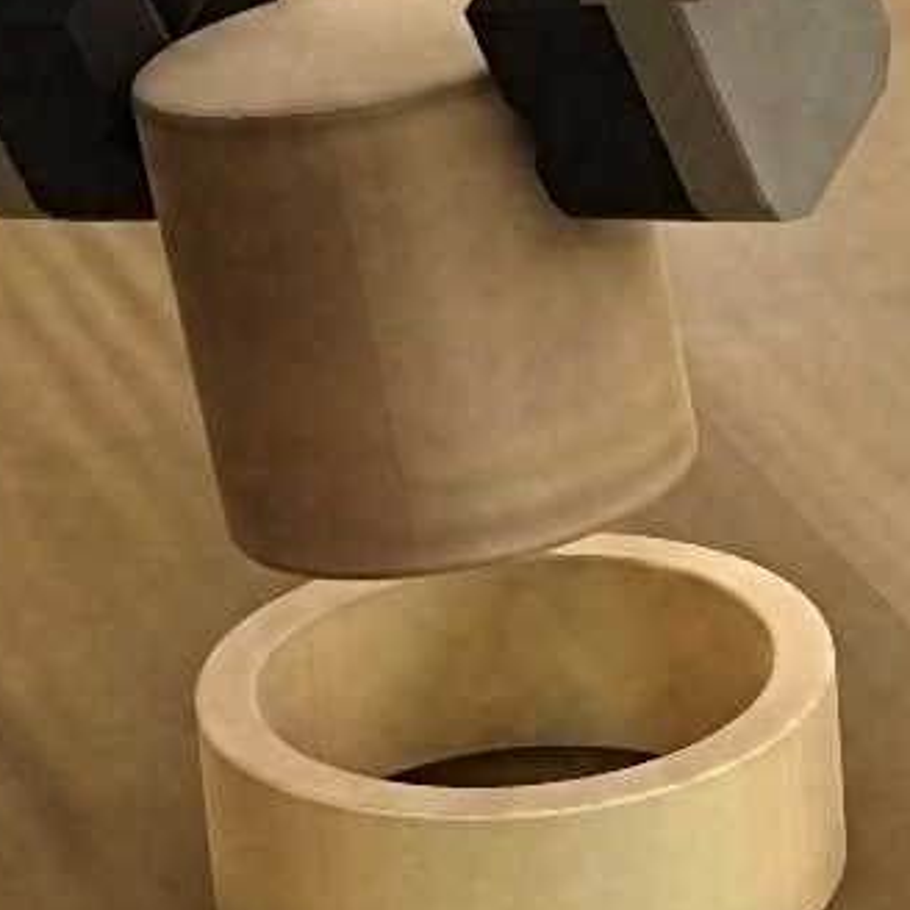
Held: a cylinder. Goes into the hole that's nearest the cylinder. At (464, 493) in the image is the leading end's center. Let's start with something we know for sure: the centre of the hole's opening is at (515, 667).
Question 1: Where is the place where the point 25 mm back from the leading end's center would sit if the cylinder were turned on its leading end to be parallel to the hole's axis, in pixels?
(431, 105)
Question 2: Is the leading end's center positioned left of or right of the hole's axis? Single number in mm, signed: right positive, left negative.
-2.2
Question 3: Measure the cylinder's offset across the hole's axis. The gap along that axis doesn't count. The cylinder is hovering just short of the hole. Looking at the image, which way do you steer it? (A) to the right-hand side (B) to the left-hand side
A
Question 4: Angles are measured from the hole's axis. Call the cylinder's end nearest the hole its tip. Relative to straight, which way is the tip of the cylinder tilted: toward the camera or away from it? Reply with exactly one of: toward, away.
toward
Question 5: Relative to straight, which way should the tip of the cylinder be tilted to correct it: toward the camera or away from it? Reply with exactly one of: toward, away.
away
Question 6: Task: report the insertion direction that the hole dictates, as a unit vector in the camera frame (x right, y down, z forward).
[0.06, 0.88, 0.48]
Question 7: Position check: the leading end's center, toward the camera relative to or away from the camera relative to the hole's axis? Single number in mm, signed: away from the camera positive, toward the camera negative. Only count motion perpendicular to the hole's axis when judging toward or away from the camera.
-3.6
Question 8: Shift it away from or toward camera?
Away
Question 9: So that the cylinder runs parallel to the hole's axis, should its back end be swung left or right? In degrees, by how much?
Right, 6°
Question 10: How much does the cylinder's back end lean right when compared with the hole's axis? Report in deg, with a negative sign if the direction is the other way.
-6
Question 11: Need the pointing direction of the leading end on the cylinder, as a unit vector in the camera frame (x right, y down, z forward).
[0.17, 0.90, 0.40]
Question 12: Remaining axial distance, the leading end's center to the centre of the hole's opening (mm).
13.8 mm
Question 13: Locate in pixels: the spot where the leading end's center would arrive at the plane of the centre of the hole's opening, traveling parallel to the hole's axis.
(481, 695)
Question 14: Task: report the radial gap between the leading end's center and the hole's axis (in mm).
4.2 mm
